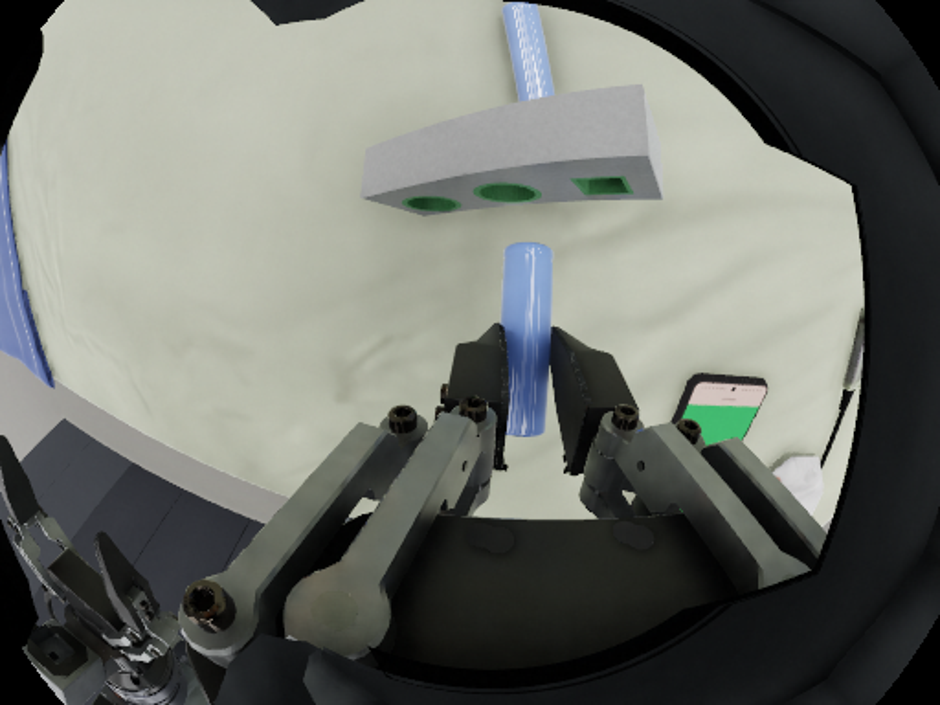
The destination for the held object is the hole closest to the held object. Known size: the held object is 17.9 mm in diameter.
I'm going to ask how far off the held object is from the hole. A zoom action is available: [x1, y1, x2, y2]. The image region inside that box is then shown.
[370, 100, 700, 430]
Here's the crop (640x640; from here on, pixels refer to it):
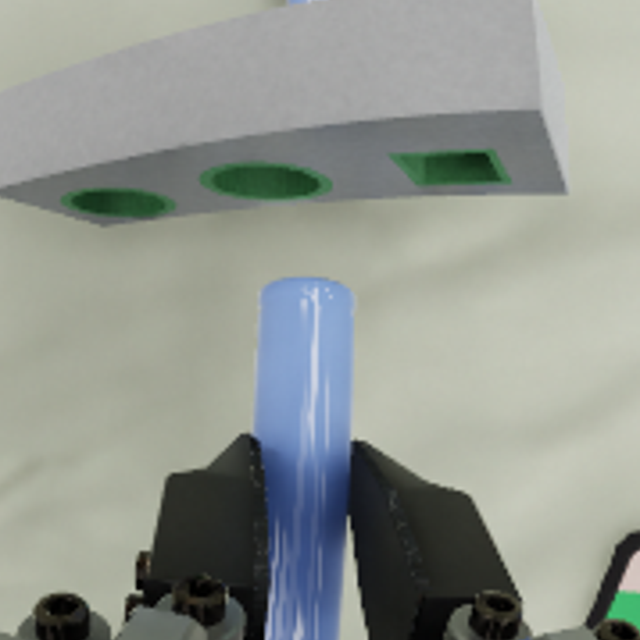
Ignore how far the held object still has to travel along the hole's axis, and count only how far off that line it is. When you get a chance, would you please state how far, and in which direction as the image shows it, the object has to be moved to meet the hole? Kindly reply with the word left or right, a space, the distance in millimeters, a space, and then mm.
left 8.4 mm
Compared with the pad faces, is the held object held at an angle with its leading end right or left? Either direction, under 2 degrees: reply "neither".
neither
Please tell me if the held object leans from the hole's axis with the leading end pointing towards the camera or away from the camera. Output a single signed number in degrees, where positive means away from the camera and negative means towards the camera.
10
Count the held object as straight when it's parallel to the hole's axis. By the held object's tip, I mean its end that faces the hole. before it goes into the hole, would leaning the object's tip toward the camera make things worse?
no
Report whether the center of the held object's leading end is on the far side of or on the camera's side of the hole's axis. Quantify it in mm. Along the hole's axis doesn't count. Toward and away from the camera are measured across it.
Can't tell exactly from this view: somewhere between 1.0 mm to the far side and 11.0 mm to the far side. I'd look again from closer, or from another side.
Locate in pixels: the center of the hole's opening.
[265, 183]
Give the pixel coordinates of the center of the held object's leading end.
[307, 291]
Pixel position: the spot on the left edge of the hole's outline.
[210, 181]
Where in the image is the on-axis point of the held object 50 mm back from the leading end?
[294, 562]
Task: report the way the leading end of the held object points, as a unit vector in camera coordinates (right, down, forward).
[0.06, -1.00, 0.04]
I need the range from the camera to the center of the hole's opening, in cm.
13.7 cm
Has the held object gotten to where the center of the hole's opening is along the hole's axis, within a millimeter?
No
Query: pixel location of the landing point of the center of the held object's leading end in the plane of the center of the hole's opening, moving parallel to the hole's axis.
[310, 189]
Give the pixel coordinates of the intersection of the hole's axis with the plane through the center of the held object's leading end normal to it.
[261, 286]
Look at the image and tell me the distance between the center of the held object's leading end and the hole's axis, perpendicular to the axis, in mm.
8.9 mm
